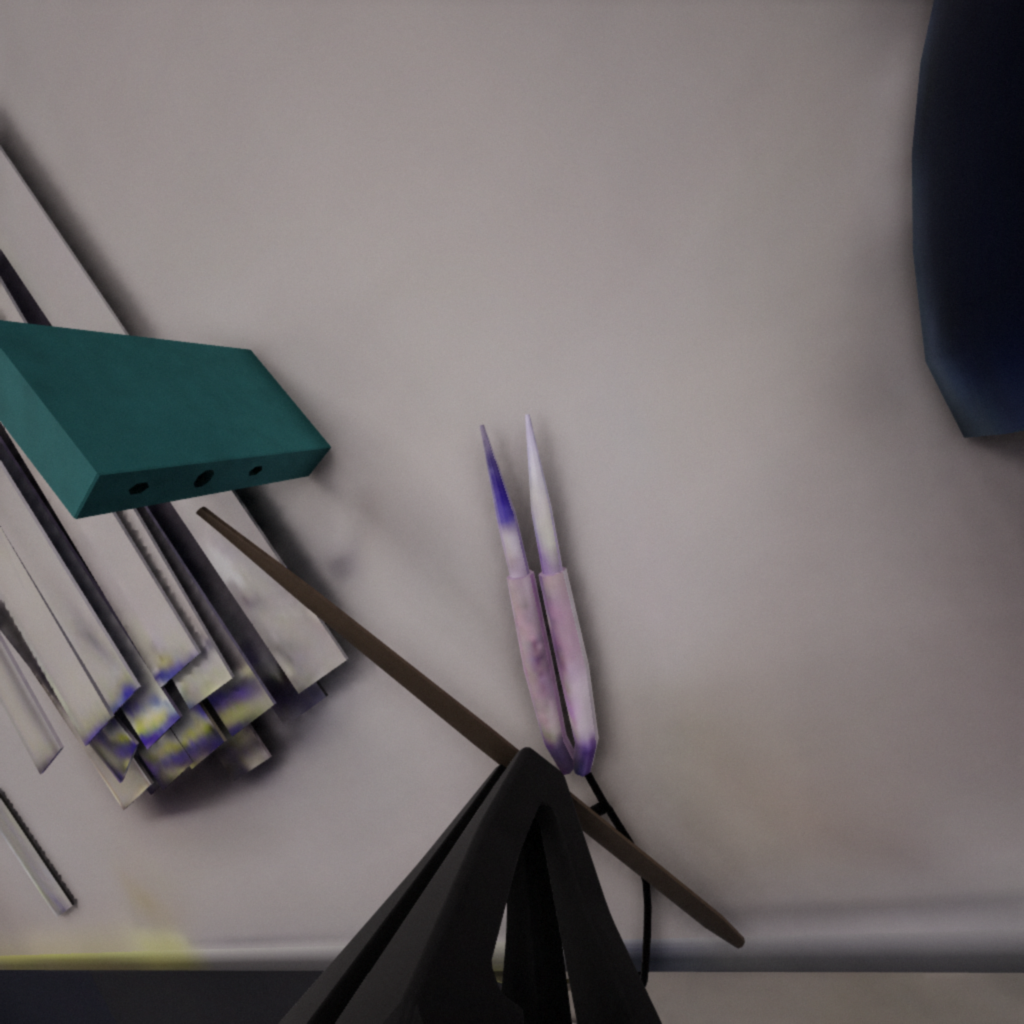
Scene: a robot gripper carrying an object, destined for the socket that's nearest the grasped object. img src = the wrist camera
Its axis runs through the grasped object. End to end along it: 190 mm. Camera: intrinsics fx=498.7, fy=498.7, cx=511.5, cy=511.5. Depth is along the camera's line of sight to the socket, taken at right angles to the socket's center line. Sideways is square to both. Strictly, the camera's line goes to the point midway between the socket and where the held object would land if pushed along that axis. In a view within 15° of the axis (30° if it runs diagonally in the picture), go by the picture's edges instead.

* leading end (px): (200, 510)
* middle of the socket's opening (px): (204, 478)
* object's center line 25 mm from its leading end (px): (277, 571)
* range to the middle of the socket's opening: 15.4 cm
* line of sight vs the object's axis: 69°
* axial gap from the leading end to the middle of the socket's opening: 6 mm
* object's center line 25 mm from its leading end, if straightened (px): (259, 584)
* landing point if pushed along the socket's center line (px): (185, 491)
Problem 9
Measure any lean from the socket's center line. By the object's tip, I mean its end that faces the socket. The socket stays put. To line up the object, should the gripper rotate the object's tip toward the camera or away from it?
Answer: Rotate the tip 4° away from the camera.
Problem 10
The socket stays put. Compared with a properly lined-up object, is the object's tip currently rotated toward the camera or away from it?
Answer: The tip is rotated 4° toward the camera.
